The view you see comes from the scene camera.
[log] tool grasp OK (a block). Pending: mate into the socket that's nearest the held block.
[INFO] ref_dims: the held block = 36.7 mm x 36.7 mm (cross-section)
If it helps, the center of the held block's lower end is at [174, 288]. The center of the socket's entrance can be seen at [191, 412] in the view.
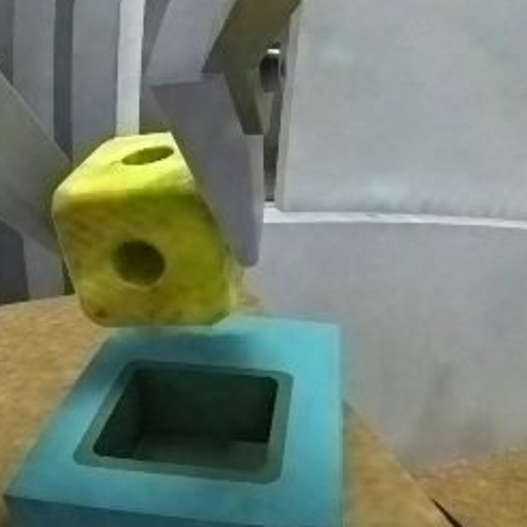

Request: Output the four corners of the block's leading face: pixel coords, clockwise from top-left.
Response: [131, 256], [253, 251], [229, 330], [86, 332]

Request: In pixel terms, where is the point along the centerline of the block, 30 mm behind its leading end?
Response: [152, 180]

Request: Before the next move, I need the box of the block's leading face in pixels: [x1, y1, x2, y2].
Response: [86, 251, 253, 332]

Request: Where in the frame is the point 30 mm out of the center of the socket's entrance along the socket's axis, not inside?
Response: [188, 295]

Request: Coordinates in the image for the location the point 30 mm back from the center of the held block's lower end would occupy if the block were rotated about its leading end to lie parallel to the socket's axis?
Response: [173, 172]

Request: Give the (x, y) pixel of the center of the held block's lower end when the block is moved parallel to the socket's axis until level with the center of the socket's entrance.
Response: [176, 362]

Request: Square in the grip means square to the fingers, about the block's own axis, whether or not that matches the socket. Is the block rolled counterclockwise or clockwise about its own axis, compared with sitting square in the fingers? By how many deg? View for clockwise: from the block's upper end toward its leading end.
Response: Counterclockwise, 2 deg

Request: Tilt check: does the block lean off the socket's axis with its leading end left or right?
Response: Right

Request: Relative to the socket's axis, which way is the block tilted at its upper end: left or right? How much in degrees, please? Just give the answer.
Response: Left, 9 deg

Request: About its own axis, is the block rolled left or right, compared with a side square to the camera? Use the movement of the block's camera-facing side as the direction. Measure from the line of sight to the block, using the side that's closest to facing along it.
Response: Left

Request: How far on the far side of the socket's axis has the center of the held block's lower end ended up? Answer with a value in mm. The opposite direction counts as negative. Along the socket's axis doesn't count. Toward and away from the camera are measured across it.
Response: 24.7

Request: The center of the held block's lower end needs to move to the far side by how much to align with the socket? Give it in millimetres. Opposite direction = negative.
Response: -24.7

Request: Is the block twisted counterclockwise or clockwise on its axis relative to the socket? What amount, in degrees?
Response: Clockwise, 1 deg

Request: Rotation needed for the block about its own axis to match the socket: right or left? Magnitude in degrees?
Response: Right, 1 deg

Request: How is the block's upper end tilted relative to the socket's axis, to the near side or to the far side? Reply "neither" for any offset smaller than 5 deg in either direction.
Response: Near side

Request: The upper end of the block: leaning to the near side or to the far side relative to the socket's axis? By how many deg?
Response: Near side, 10 deg
